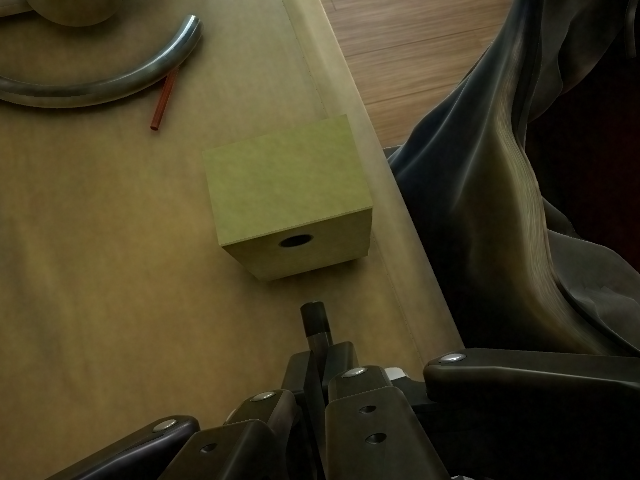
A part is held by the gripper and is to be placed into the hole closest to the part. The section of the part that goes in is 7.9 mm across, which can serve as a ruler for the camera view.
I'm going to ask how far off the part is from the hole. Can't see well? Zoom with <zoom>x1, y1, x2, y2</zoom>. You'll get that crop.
<zoom>160, 180, 350, 370</zoom>
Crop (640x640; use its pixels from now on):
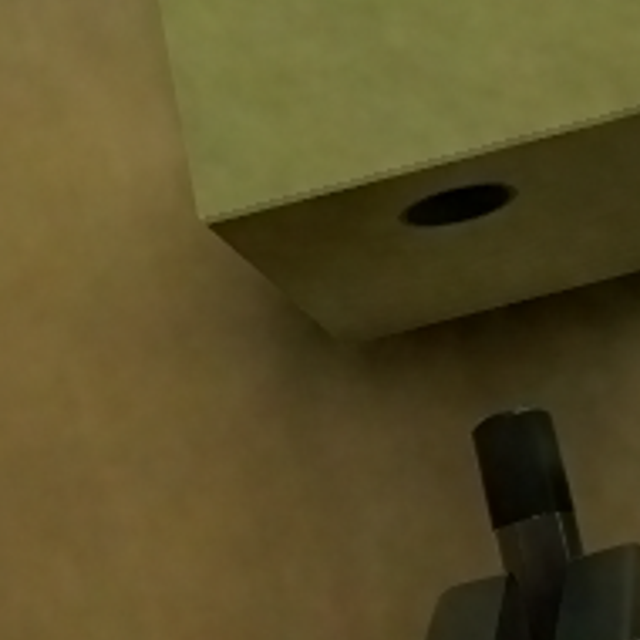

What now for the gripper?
Tilt the part's back end 2° away from the camera, pivoting on its leading end. Then push it straight in.

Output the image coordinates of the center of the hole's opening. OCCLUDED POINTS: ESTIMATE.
[458, 205]

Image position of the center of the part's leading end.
[508, 414]

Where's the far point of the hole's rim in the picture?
[462, 220]

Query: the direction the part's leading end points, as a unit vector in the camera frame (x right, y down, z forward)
[-0.24, -0.92, 0.32]

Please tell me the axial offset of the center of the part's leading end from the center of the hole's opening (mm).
21.1 mm

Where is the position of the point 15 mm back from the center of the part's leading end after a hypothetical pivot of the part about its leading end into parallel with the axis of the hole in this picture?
[546, 573]

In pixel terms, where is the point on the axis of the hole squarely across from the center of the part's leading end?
[507, 414]

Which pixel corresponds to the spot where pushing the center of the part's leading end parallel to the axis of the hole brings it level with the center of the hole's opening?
[459, 206]
